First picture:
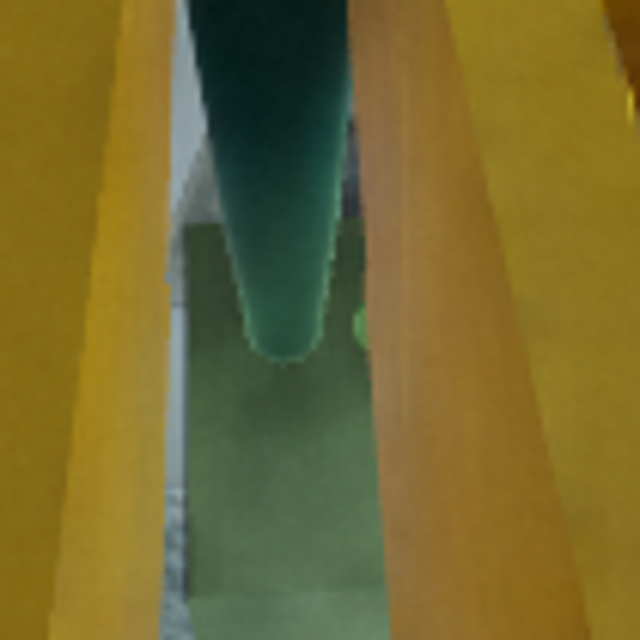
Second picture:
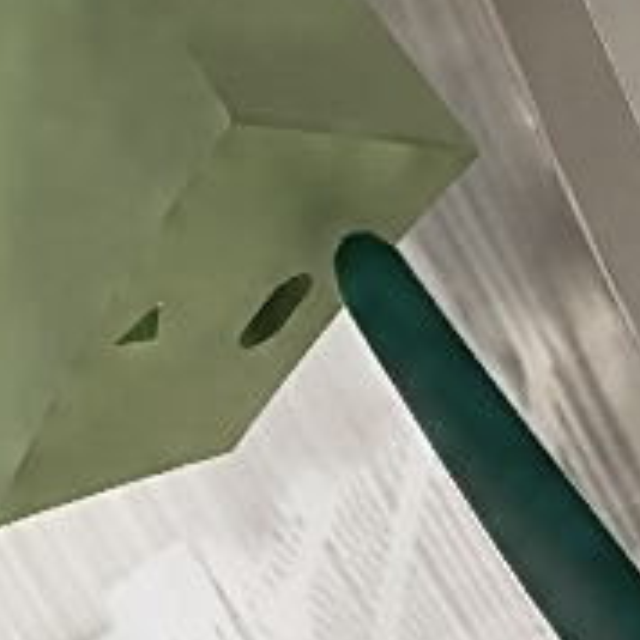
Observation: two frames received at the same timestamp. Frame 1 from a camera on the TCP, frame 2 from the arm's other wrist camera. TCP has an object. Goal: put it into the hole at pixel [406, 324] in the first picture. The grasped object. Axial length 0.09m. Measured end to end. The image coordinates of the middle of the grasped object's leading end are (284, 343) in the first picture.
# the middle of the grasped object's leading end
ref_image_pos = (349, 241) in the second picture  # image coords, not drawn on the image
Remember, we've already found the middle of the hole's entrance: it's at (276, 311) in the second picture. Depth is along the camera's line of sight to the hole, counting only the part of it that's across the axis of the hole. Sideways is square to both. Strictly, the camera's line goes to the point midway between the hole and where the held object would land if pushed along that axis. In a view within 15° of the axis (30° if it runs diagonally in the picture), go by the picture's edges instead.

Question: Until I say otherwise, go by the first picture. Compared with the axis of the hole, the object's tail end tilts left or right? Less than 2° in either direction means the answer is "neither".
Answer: neither
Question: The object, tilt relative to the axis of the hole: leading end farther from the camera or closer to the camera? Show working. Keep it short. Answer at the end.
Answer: If it were straight, the object would be seen about 21° from end-on
It's seen about 16° from end-on
Its tail end leans 21 - 16 = 5° closer to the camera, so its leading end points farther from the camera
Final answer: farther
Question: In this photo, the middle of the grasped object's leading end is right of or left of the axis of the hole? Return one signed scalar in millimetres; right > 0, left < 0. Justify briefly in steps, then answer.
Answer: Leading end at (284, 343), hole at (406, 324)
Gap along the axis ≈ 2.2 mm
Pushed straight in, it lands at (285, 354)
Its miss has a component of 120.2 px left
Scale that way ≈ 13.12 px/mm
Offset = 120.2 / 13.12 = 9.2 mm
Final answer: -9.2
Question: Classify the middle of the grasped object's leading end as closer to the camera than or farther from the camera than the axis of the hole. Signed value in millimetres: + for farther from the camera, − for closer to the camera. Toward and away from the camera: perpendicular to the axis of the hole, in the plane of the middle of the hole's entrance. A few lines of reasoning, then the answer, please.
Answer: The first picture: leading end at (284, 343), hole at (406, 324)
The second picture: leading end at (349, 241), hole at (276, 311)
Let g be the gap along the axis, d the offset away from the first picture's camera, and s the offset to the right in the first picture
s ≈ -9.2 mm
In the first picture it looks -2.1 mm out along the axis: 0.37 g + 0.93 d + 0.08 s = -2.1
In the second picture it looks -0.7 mm out along the axis: 0.91 g + 0.36 d + 0.2 s = -0.7
Solving: g = 2.2 mm, d = -2.3 mm
Final answer: -2.3
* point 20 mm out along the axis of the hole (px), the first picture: (414, 214)
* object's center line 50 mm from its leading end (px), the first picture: (272, 70)
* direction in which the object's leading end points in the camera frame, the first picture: [-0.05, 0.50, 0.87]
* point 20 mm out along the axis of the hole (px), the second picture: (425, 515)
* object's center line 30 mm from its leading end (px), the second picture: (586, 585)
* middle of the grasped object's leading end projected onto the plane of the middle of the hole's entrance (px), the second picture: (333, 220)
